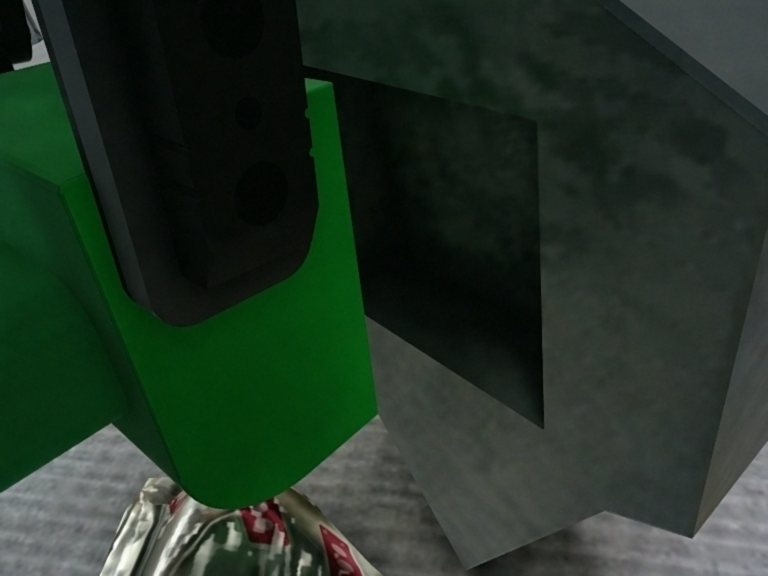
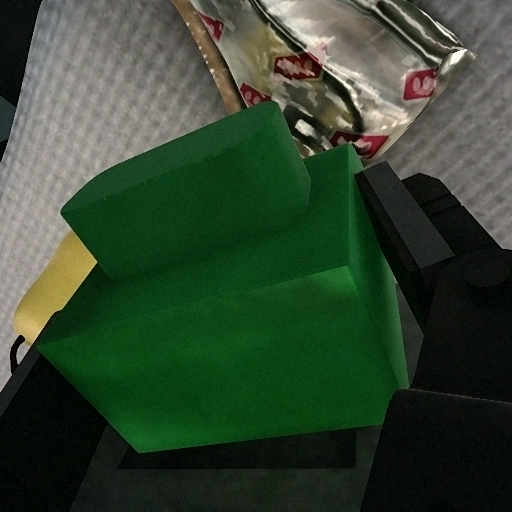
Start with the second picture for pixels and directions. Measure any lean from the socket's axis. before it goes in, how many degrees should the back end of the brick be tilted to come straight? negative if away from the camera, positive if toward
-3°

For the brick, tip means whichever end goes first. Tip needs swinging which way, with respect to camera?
Toward the camera.

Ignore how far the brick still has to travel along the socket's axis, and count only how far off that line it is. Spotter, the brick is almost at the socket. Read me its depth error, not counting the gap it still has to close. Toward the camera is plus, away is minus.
+16.4 mm

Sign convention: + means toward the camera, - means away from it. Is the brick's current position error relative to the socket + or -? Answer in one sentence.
The error is +.

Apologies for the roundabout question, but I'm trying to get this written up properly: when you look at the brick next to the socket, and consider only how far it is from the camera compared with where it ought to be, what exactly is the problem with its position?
It's too close to the camera

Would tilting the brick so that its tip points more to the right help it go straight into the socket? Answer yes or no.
no

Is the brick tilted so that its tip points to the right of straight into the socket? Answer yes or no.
yes

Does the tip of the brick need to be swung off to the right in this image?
No.

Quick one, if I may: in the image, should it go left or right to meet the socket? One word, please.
left

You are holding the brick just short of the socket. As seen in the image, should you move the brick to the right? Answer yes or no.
No

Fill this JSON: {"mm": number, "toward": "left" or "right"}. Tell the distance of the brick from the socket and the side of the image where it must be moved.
{"mm": 11.3, "toward": "left"}
